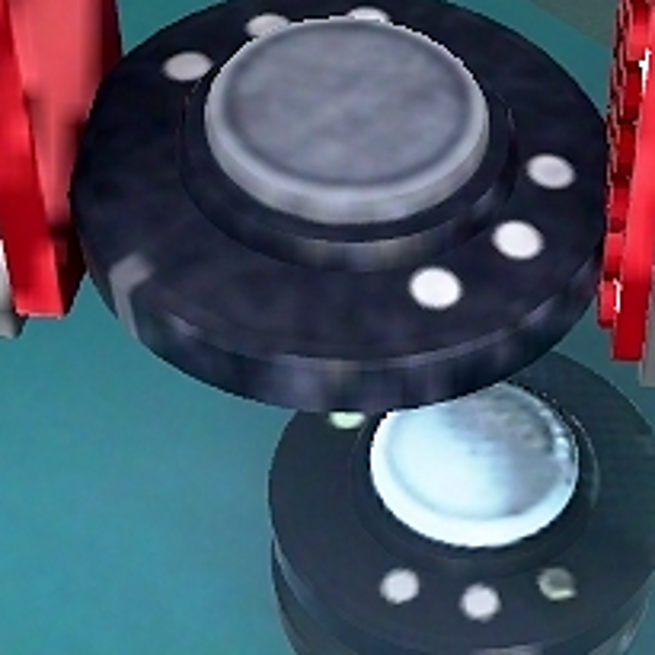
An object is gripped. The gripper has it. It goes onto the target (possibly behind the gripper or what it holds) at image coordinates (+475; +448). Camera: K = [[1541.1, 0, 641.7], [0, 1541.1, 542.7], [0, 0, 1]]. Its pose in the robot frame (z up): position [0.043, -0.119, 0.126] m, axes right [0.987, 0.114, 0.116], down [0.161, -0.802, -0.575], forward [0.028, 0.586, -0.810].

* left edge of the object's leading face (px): [80, 203]
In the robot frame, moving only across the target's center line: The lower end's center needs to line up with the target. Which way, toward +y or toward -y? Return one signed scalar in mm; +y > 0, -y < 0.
5.0
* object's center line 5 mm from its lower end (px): [350, 158]
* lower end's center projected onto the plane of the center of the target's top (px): [365, 477]
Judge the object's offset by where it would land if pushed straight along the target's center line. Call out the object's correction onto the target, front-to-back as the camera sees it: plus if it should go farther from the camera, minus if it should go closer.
+3.2 mm
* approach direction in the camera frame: [-0.12, 0.57, 0.81]
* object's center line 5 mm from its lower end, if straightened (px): [350, 156]
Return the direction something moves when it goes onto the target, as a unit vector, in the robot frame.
[0.00, 0.00, -1.00]
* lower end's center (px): [353, 212]
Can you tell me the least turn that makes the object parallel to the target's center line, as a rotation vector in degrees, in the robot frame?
[-2, -1, 0]
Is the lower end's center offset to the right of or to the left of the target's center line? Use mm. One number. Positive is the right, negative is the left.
-9.4
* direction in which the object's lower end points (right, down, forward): [-0.13, 0.55, 0.83]
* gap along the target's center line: 30.1 mm
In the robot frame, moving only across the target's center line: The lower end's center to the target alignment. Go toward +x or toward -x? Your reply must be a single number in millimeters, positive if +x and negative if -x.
8.6
